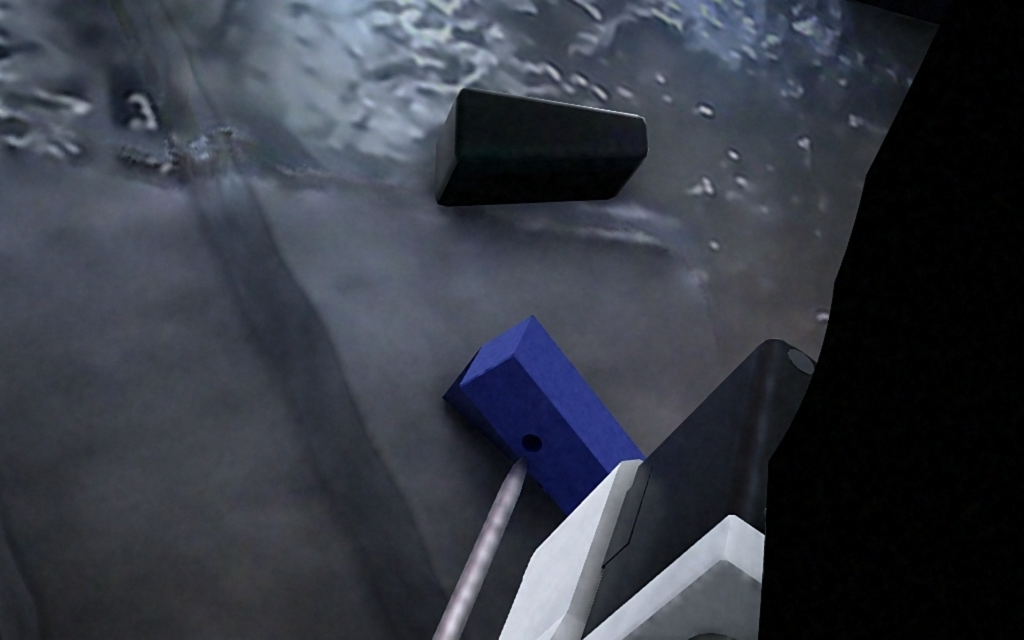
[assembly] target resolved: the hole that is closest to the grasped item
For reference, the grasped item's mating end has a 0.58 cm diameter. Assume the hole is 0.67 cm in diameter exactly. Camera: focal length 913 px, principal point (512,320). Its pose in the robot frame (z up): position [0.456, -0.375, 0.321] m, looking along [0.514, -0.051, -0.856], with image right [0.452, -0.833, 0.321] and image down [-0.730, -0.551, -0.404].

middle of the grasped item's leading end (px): (524,457)
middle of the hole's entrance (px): (531,443)
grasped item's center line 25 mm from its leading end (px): (503,507)
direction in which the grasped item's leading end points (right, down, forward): [0.25, -0.43, 0.87]
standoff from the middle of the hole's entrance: 10.1 mm
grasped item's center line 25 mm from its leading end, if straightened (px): (503,509)
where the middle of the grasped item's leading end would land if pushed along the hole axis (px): (532,438)
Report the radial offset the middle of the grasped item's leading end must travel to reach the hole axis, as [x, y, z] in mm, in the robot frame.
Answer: [-0.7, -0.8, -1.3]
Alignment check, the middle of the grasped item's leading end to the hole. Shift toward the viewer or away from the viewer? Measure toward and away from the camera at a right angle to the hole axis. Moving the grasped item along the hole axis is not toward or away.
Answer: away
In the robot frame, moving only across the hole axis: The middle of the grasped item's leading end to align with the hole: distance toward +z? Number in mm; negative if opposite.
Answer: -1.3
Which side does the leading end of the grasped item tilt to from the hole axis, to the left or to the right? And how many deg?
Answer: 1° right
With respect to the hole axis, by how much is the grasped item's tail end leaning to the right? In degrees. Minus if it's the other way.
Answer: -1
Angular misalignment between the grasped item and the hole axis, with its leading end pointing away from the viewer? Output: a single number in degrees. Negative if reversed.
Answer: 1
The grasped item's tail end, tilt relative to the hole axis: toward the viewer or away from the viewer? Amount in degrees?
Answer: 1° toward
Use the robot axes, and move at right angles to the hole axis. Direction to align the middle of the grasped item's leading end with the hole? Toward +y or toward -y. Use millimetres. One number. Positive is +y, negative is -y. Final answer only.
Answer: -0.8
